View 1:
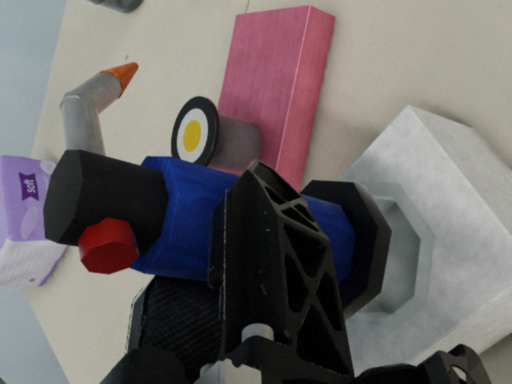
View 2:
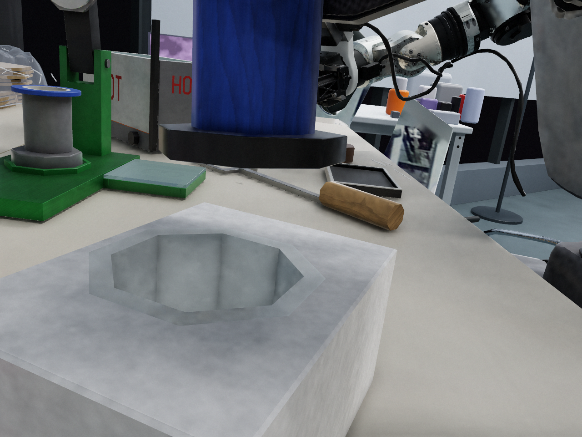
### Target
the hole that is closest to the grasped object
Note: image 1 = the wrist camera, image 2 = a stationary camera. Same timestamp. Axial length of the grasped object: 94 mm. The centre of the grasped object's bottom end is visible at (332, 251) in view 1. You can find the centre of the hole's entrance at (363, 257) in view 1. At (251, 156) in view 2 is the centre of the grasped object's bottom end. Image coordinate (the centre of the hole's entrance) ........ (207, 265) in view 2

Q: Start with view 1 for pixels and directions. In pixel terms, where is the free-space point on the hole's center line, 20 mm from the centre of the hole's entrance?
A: (328, 255)
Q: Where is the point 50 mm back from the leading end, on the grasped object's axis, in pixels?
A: (213, 226)
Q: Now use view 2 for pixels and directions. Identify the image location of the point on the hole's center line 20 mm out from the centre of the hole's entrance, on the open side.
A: (212, 194)
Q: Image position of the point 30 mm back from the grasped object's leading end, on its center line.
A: (256, 37)
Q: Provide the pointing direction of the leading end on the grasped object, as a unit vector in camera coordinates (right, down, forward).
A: [-0.06, 0.97, 0.23]
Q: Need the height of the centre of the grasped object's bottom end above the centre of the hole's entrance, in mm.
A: 30 mm
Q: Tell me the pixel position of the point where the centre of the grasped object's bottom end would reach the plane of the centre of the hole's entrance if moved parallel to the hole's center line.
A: (242, 260)
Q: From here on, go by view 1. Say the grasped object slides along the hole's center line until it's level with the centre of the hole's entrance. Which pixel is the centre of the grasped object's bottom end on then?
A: (386, 254)
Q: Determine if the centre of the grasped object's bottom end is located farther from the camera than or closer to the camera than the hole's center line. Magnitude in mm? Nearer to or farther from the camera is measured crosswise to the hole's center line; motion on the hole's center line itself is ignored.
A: Closer, 11 mm
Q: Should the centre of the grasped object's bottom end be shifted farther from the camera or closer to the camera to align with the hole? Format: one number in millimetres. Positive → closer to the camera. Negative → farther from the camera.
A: -11
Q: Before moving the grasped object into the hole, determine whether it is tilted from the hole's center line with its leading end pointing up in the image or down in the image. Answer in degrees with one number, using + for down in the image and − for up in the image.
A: +5
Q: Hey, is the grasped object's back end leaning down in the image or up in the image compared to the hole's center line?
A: Up
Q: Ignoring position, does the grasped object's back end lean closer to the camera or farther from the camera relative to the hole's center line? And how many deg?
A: Farther, 1°
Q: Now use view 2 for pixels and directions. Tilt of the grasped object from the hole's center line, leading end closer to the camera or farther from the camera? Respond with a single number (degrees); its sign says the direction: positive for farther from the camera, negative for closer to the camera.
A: -5
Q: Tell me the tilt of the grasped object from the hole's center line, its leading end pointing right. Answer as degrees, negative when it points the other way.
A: +3
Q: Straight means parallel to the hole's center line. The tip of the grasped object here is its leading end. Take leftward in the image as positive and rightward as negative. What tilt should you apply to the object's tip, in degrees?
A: 3°
